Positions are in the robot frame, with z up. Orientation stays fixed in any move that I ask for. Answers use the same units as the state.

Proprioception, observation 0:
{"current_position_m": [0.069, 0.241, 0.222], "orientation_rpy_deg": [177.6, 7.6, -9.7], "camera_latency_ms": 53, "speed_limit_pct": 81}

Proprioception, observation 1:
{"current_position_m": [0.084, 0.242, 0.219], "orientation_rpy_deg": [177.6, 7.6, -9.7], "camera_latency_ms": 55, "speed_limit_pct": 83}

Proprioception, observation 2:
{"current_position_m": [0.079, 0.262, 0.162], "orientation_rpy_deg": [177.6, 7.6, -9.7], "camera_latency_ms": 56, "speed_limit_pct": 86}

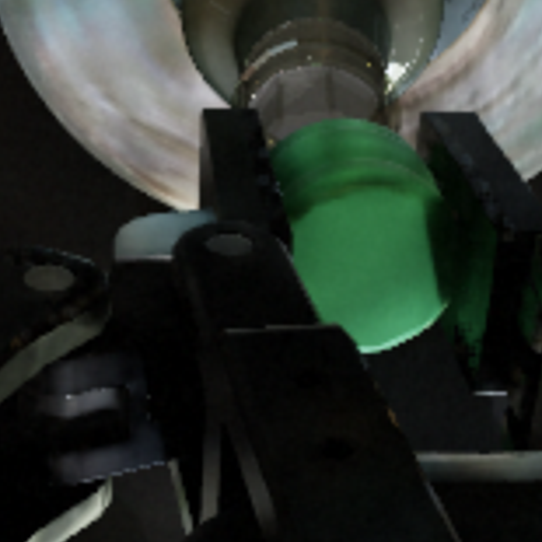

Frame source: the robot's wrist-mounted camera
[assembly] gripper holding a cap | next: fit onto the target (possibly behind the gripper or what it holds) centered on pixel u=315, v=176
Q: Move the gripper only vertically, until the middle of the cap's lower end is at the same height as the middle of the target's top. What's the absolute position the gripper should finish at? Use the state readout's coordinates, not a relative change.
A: [0.079, 0.262, 0.157]
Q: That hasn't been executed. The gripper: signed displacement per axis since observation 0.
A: [0.010, 0.021, -0.060]
